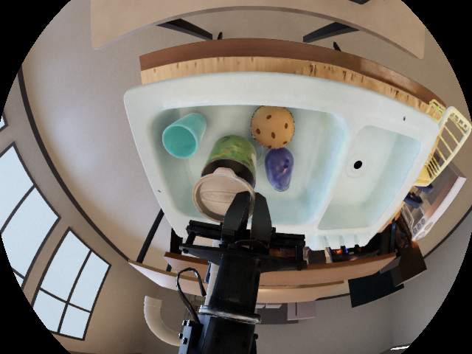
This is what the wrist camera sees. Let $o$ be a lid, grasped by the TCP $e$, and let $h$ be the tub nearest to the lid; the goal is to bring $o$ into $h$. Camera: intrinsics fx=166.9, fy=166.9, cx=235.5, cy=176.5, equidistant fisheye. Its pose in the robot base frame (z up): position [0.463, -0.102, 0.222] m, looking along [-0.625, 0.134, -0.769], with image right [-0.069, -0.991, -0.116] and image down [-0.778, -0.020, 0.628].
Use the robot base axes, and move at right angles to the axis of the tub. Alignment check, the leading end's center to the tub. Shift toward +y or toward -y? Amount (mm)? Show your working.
Move to the right ≈ -0.7 mm, along [-0.27, -0.96, 0.00]
Move further from the camera ≈ -0.2 mm, along [-0.96, 0.27, 0.00]
y: -0.7 × -0.96 + -0.2 × 0.27 = 0.6 mm
Answer: +y, 0.6 mm

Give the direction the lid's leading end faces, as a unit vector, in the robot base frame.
[-0.16, -0.01, -0.99]

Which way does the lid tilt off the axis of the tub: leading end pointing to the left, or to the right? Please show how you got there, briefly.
Leading end at (225, 195)
10 mm back along its center line: (223, 201)
If it were straight, that would be at (223, 202)
The difference has a component of 0.5 px to the left
At about 1.02 px/mm, that's 0.5 / 1.02 = 0.5 mm
Its tail end leans asin(0.5 / 10) = 3° that way, so its leading end points to the right
Answer: right

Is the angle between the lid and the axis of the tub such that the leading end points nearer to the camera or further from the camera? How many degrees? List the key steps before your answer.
If it were straight, the lid would be seen about 47° from end-on
It's seen about 38° from end-on
Its tail end leans 47 - 38 = 9° nearer to the camera, so its leading end points further from the camera
Answer: further, 9 degrees

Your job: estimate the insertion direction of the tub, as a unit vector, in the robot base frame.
[0.00, 0.00, -1.00]

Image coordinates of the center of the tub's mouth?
(227, 181)

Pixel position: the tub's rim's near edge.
(232, 159)

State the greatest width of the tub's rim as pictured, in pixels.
52 px

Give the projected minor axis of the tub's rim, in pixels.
39 px

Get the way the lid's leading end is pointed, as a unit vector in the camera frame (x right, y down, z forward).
[0.14, -0.50, 0.86]

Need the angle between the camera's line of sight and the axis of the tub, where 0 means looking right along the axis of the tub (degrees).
42 degrees

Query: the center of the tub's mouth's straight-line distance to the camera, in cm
18.7 cm

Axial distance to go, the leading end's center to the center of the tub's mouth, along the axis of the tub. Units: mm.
22.1 mm

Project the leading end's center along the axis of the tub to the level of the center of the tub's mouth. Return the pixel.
(228, 181)
